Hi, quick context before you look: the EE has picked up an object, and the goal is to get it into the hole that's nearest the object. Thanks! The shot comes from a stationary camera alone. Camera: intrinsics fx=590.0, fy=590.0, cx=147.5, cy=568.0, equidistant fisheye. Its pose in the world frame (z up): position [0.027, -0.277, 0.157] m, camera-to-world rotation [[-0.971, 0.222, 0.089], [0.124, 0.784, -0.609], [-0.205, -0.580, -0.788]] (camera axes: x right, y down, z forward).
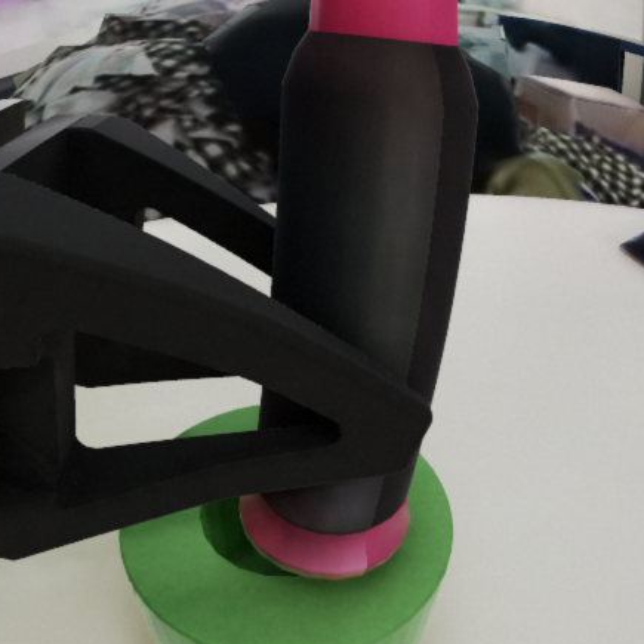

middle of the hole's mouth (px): [285, 507]
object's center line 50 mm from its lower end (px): [347, 330]
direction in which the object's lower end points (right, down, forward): [0.12, 0.59, 0.80]
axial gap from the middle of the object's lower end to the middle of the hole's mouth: 2.7 mm
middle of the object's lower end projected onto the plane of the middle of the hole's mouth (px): [323, 520]

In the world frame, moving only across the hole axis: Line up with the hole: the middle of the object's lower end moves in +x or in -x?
+x

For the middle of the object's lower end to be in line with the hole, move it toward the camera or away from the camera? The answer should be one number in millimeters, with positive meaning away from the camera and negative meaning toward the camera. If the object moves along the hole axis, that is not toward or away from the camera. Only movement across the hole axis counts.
4.2

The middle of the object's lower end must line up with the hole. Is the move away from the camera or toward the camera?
away

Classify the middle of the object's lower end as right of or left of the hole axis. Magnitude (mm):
right, 9.4 mm

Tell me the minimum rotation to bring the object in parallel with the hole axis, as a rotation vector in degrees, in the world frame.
[0, 5, 0]

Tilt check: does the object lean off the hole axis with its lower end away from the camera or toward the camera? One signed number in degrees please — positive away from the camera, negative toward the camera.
-1

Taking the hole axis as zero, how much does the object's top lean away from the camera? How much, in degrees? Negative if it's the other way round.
1

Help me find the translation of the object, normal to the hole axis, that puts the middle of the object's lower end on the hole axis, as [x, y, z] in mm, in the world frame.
[7.8, -6.8, 0.0]

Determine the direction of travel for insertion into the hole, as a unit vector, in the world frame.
[0.00, 0.00, -1.00]

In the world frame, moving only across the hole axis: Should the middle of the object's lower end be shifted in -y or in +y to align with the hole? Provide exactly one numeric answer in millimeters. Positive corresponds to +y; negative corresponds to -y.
-6.8

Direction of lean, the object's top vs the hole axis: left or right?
right
